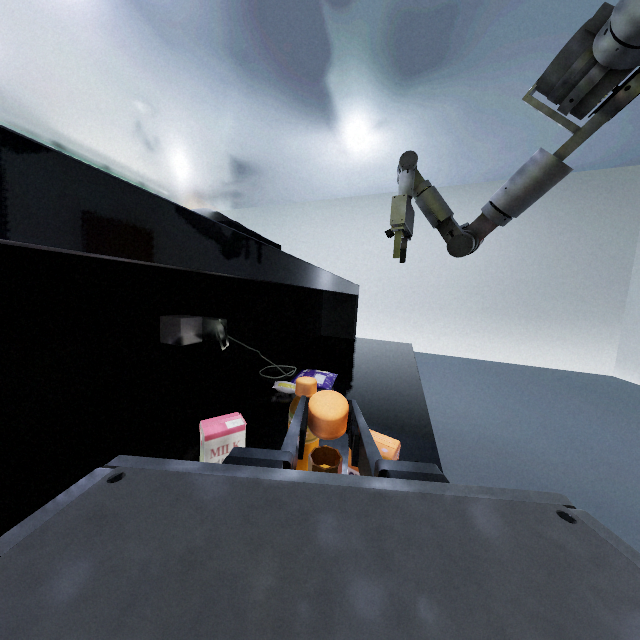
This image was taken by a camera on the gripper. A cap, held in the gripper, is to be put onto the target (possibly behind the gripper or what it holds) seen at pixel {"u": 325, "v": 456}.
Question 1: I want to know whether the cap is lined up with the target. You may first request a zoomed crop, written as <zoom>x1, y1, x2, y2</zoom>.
<zoom>260, 350, 390, 480</zoom>
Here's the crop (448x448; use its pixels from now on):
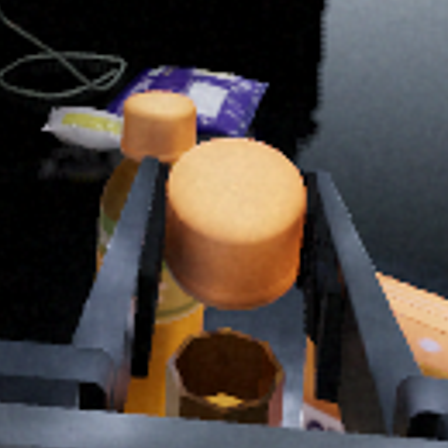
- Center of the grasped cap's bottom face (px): (231, 248)
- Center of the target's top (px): (225, 365)
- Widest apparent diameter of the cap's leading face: 139 px
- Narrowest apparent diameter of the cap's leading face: 114 px
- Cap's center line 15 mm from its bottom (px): (235, 197)
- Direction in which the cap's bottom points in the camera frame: [-0.04, 0.91, 0.41]
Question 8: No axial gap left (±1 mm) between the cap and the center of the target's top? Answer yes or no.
No
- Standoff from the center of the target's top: 23.0 mm
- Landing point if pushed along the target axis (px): (225, 344)
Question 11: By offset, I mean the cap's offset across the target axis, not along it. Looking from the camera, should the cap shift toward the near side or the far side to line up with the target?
Near side
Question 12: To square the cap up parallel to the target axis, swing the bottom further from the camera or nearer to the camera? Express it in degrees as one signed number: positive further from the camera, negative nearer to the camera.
-19
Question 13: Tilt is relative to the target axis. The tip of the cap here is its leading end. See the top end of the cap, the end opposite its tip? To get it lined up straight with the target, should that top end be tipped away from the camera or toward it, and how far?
Away from the camera, 19 degrees.
